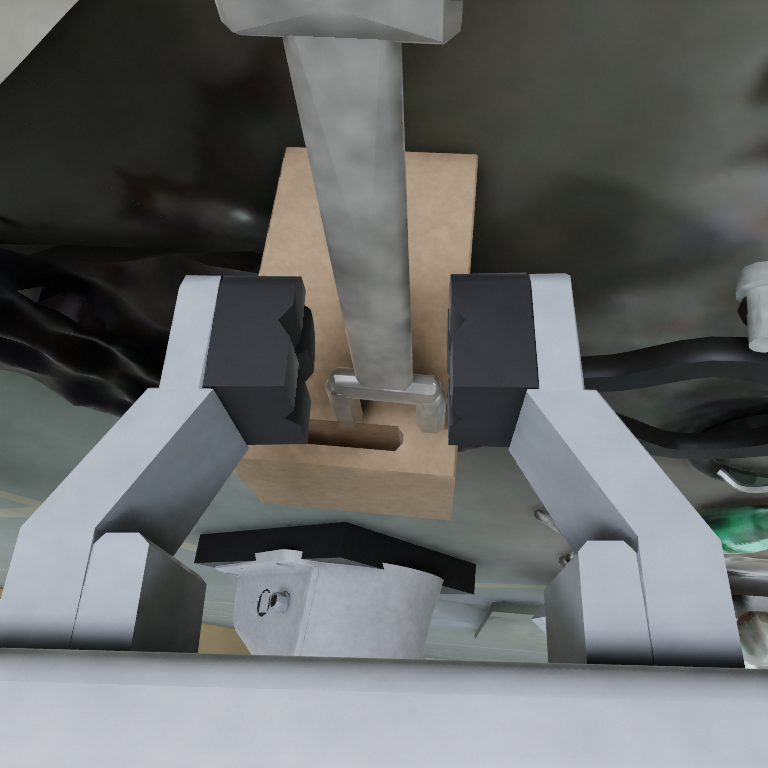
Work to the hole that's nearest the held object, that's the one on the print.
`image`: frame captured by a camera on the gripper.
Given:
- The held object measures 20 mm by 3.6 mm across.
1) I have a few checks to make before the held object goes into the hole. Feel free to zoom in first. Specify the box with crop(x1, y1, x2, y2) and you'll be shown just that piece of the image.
crop(200, 90, 600, 490)
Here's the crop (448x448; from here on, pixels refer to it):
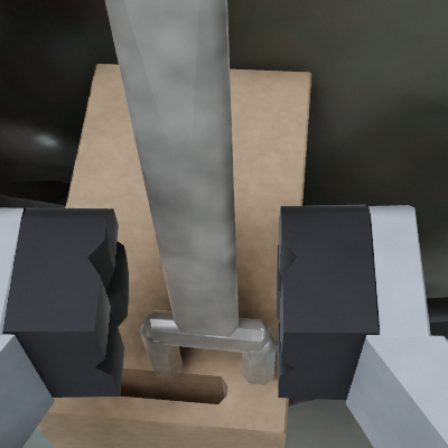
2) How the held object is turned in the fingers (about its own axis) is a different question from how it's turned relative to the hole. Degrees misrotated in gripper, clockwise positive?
+6°
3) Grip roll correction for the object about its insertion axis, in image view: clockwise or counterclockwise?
counterclockwise
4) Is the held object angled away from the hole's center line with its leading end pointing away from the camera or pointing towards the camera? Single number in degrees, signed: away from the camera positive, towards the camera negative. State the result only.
0
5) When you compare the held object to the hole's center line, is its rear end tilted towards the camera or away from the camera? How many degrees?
0 degrees
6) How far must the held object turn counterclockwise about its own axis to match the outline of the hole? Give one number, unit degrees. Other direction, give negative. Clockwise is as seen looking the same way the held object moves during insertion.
1
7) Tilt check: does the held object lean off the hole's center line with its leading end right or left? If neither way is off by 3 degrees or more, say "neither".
neither
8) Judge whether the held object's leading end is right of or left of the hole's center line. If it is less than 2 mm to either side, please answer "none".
Right
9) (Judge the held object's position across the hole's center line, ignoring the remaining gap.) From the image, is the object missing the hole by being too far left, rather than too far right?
No
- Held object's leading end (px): [212, 371]
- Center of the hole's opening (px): [164, 385]
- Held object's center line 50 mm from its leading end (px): [191, 200]
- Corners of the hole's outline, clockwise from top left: [104, 366], [229, 377], [226, 405], [99, 394]
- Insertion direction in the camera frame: [0.06, 0.40, 0.91]
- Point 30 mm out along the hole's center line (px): [138, 309]
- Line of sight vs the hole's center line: 21 degrees
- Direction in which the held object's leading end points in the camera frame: [0.05, 0.41, 0.91]
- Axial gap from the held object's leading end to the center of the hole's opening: 3 mm
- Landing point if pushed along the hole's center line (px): [213, 378]
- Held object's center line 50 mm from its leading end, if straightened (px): [185, 204]
